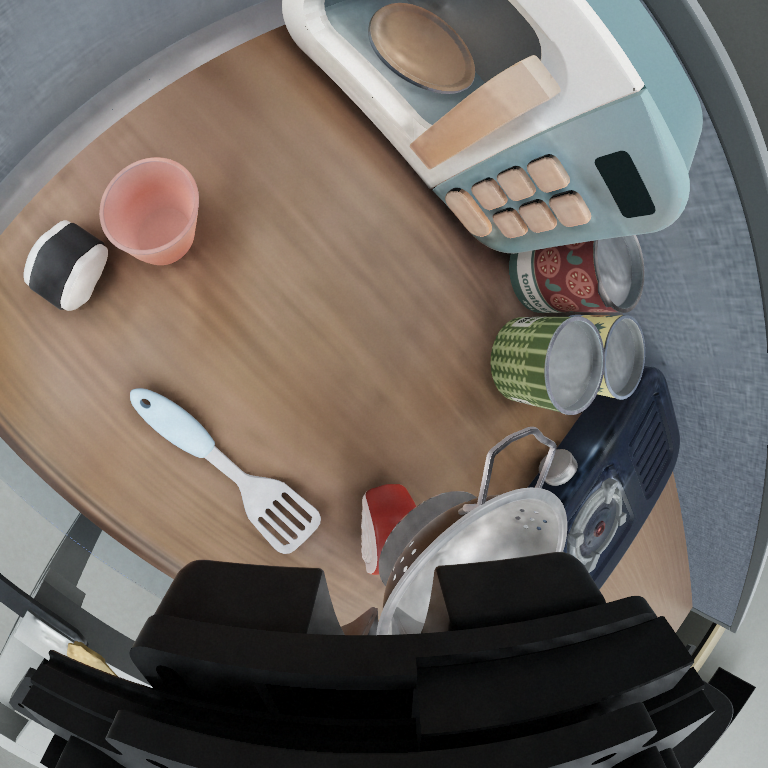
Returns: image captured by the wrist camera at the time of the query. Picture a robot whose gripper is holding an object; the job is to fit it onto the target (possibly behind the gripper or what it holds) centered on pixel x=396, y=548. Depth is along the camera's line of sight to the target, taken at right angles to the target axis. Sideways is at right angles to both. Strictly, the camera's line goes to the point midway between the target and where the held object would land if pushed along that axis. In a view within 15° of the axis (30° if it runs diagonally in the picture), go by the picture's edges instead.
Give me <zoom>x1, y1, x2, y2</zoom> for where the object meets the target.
<zoom>300, 420, 530, 650</zoom>
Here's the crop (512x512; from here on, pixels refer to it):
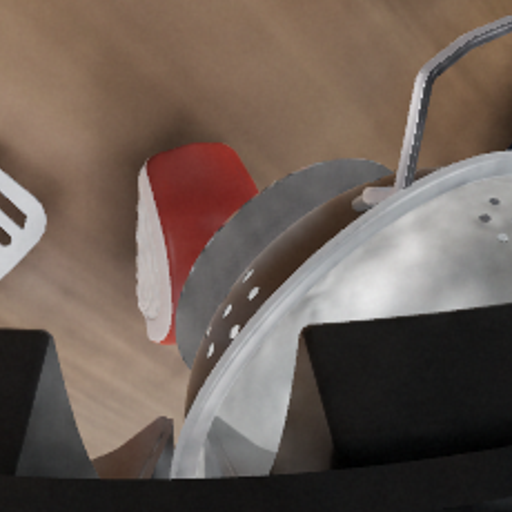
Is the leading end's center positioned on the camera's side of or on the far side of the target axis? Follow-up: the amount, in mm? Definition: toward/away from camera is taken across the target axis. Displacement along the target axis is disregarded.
Camera's side, 15.0 mm
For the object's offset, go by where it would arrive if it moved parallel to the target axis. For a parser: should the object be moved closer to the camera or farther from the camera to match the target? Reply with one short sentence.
It should be moved farther from the camera.
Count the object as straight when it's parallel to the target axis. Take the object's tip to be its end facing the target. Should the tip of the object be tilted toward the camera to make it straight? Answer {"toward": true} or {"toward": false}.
{"toward": false}
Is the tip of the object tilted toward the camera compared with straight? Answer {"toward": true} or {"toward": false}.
{"toward": true}
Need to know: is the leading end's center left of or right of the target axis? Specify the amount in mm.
Right, 15.4 mm
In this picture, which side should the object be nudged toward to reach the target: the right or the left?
It should be nudged toward the left.
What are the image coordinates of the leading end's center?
[301, 280]
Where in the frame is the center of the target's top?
[214, 285]
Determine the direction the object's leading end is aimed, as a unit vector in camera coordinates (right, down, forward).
[-0.45, -0.24, 0.86]
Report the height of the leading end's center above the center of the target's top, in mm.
35.4 mm
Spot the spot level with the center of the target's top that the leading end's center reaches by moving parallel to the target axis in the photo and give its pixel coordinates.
[228, 211]
